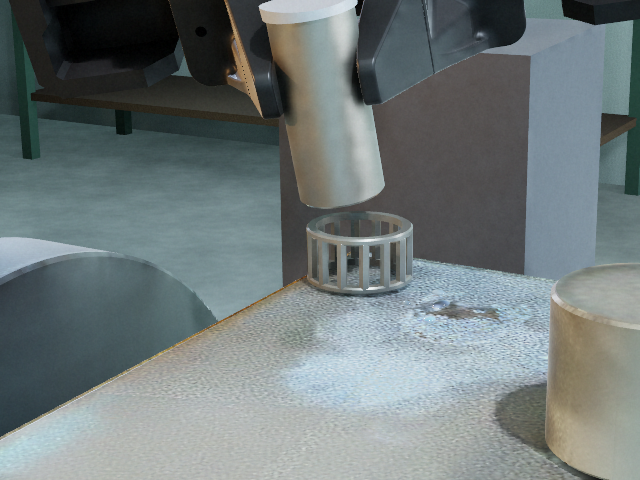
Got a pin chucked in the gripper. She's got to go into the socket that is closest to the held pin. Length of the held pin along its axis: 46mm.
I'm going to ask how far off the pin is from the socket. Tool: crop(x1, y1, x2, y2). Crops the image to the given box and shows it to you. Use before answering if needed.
crop(160, 0, 530, 370)
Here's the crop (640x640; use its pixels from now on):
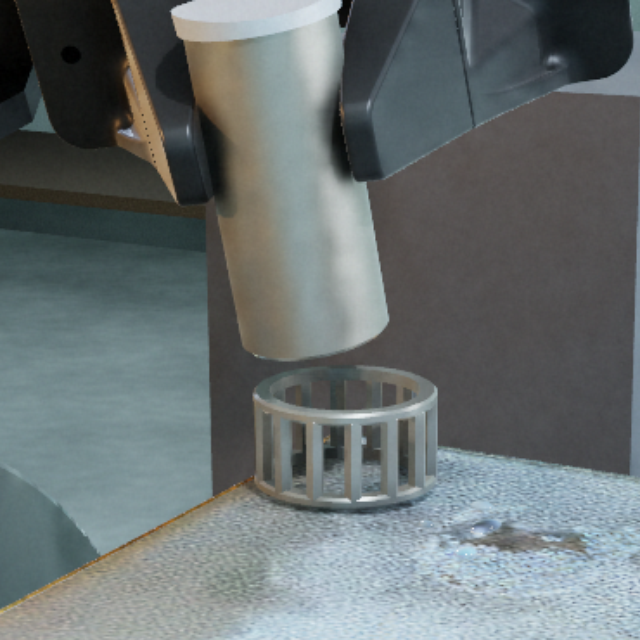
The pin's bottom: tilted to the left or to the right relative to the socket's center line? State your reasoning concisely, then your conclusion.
Bottom at (315, 334)
30 mm back along its center line: (276, 117)
If it were straight, that would be at (313, 110)
The difference has a component of 36.6 px to the left
At about 7.75 px/mm, that's 36.6 / 7.75 = 4.7 mm
Its top leans asin(4.7 / 30) = 9° that way, so its bottom points to the right
=> Right
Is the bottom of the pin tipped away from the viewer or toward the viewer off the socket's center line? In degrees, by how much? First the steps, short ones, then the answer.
If it were straight, the pin would be seen about 76° from end-on
It's seen about 71° from end-on
Its top leans 76 - 71 = 5° toward the viewer, so its bottom points away from the viewer
=> Away, 5 deg
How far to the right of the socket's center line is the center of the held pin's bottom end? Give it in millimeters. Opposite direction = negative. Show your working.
Bottom at (315, 334), socket at (345, 389)
Gap along the axis ≈ 7.5 mm
Pushed straight in, it lands at (316, 388)
Its miss has a component of 28.8 px to the left
Scale that way ≈ 7.46 px/mm
Offset = 28.8 / 7.46 = 3.9 mm
=> -3.9
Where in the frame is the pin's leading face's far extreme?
(315, 310)
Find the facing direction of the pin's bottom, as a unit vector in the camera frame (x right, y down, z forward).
[0.17, 0.92, 0.36]
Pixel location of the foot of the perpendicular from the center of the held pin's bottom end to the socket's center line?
(344, 334)
